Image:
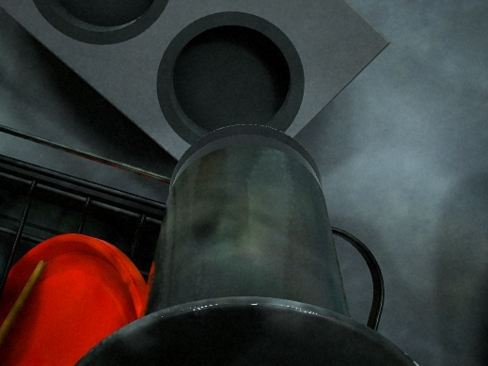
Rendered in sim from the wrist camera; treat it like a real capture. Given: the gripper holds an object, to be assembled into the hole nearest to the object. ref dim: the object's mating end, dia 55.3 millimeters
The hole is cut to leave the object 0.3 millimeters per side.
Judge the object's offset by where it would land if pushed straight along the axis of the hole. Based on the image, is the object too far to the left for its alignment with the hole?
No
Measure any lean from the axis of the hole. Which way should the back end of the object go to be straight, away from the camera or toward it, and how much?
Toward the camera, 4 degrees.
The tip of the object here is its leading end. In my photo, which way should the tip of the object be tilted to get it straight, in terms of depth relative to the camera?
Away from the camera
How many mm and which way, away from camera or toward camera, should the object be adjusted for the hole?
20.4 mm toward the camera.
